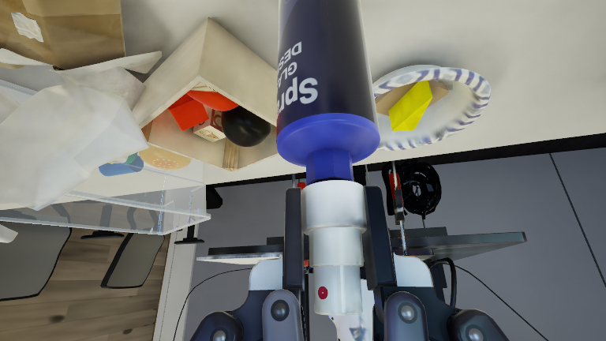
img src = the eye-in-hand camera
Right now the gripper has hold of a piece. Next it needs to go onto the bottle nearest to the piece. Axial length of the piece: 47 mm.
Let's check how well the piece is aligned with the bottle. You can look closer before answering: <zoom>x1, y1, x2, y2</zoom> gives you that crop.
<zoom>190, 101, 430, 341</zoom>
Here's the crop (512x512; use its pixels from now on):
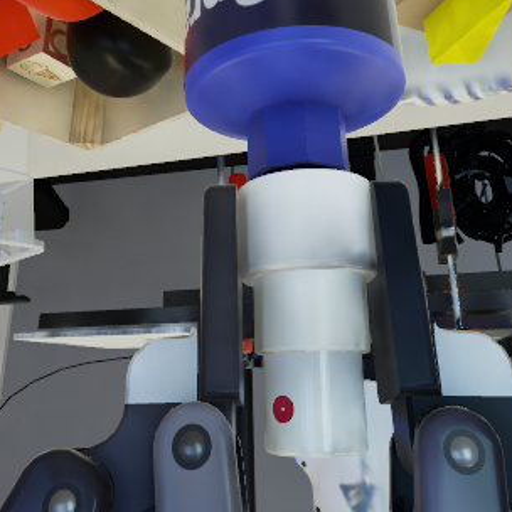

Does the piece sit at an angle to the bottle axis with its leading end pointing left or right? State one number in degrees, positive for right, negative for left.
0

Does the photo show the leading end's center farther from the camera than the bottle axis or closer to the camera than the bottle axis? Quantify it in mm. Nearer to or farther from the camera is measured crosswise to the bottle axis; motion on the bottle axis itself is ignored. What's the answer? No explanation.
Closer, 7 mm

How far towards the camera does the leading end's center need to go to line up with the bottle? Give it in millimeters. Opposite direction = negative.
-7

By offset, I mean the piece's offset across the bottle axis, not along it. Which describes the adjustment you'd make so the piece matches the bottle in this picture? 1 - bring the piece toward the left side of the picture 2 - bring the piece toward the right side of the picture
1

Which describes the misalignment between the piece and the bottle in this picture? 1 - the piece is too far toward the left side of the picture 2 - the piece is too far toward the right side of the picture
2
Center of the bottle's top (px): [299, 178]
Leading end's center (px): [304, 191]
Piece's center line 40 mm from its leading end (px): [317, 407]
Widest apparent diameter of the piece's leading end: 135 px
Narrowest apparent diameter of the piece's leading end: 44 px
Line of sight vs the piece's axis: 71°
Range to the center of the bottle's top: 12.3 cm
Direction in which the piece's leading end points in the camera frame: [-0.01, -0.92, 0.40]
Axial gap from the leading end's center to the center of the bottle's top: 5 mm
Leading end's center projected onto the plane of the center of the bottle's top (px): [302, 167]
